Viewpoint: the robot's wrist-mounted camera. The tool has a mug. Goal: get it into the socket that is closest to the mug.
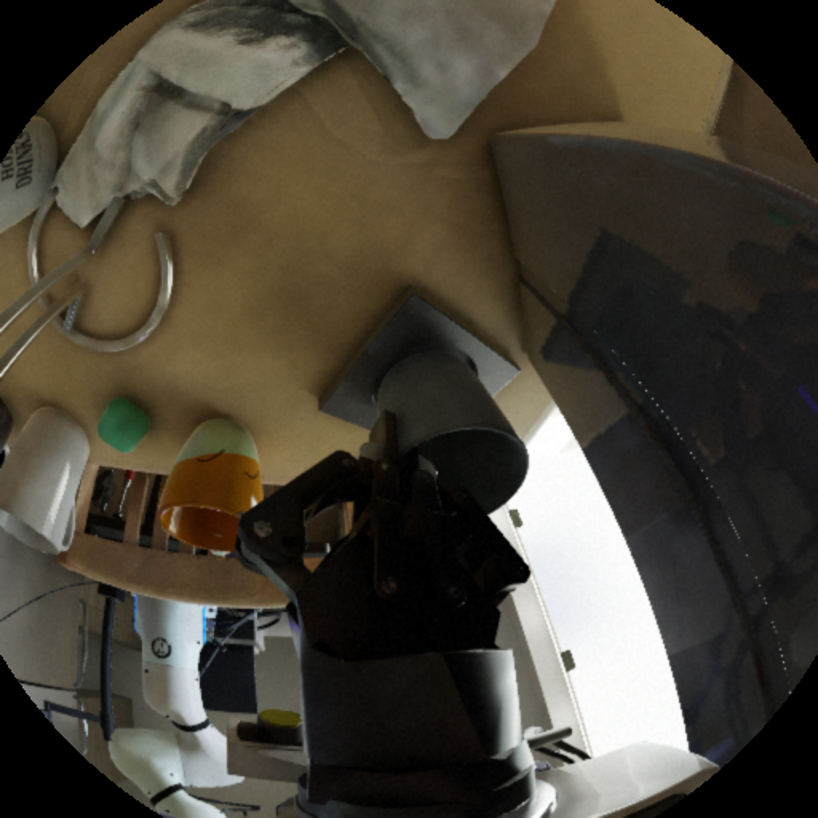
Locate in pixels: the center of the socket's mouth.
[426, 389]
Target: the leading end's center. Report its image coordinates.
[428, 396]
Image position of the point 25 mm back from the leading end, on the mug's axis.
[435, 416]
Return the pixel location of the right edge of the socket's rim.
[478, 371]
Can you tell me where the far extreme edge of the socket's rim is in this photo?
[438, 422]
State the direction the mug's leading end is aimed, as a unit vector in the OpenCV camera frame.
[-0.14, -0.59, 0.79]
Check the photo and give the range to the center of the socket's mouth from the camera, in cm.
25.6 cm
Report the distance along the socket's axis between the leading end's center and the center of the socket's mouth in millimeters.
7.7 mm
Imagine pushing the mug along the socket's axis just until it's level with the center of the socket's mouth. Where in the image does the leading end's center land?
[426, 390]
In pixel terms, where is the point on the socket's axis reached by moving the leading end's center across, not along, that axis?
[429, 396]
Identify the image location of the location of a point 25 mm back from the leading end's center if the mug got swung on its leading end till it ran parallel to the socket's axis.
[436, 420]
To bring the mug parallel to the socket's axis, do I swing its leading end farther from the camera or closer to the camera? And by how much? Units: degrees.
9 degrees closer
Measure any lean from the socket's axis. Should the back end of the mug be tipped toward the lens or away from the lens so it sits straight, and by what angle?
Away from the lens, 9°
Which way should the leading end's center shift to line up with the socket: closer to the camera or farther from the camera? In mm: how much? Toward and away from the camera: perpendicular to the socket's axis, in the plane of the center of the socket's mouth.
0.3 mm closer
